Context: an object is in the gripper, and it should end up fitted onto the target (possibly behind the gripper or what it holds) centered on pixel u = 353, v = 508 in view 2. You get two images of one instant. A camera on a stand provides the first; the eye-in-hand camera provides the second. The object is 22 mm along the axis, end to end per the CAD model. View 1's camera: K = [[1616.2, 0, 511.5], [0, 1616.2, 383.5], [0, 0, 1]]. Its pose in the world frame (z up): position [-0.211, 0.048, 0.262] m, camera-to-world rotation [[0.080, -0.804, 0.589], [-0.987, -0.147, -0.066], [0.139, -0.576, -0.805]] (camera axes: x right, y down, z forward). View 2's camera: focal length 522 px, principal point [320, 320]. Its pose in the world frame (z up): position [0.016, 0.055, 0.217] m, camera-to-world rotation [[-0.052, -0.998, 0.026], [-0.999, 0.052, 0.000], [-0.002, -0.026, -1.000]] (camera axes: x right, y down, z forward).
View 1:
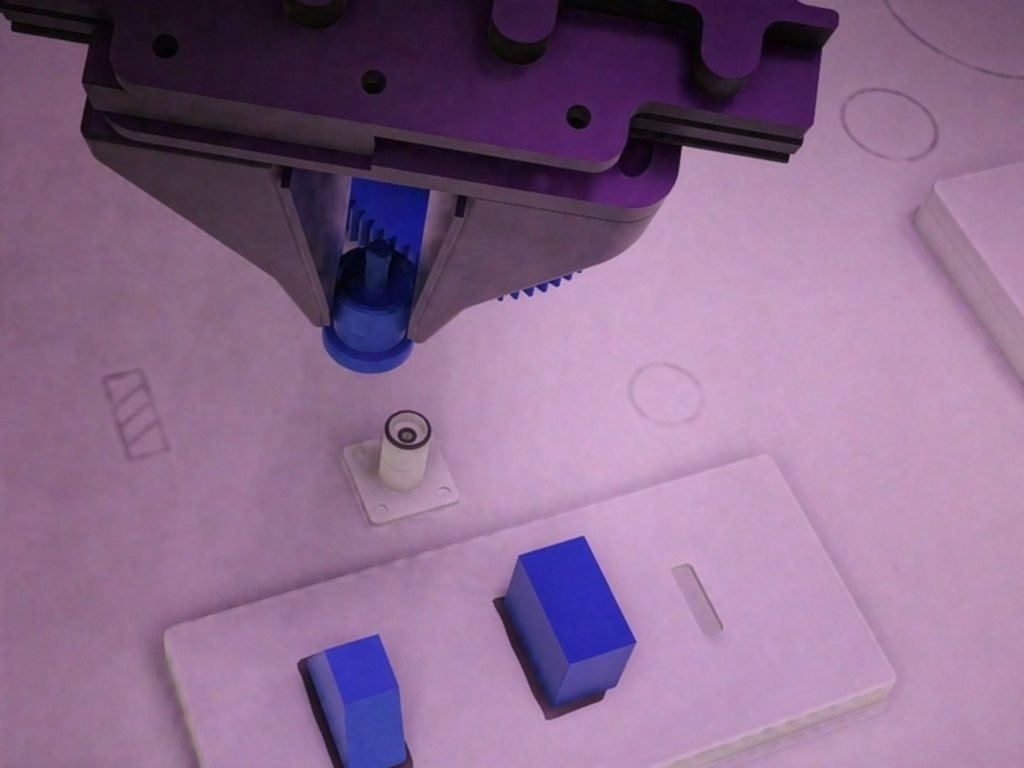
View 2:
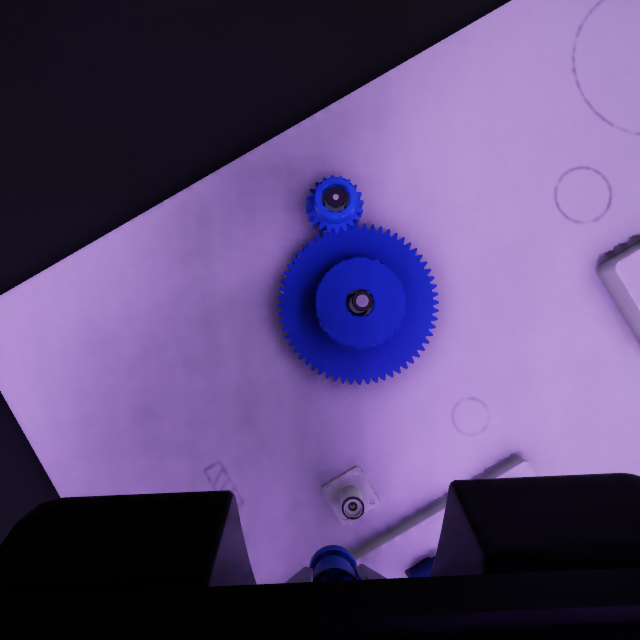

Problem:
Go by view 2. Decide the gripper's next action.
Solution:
Move the object 0.0089 m to the right and 0.0061 m toward the viewer. Then guide it straight on.

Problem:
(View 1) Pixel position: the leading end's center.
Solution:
[368, 338]

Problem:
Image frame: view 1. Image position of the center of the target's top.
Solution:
[408, 428]

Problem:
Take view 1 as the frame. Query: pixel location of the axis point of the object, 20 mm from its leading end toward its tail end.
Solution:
[378, 257]

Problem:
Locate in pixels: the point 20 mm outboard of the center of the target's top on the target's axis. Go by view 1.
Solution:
[418, 362]

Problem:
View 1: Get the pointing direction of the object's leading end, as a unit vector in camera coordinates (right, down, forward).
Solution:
[-0.14, 0.58, 0.80]

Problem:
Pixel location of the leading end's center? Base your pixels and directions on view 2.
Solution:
[333, 568]

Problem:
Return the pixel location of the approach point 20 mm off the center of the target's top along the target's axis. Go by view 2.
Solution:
[356, 528]

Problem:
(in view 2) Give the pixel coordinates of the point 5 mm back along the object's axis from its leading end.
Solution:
[333, 576]

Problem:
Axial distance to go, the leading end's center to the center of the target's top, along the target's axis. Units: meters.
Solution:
0.0334 m

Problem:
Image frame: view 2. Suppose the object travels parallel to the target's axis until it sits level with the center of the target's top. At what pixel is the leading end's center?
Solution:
[330, 527]

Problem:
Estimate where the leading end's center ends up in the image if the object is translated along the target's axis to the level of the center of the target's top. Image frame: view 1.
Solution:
[355, 452]

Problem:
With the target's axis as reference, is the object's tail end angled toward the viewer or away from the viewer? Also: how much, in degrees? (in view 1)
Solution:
0 deg
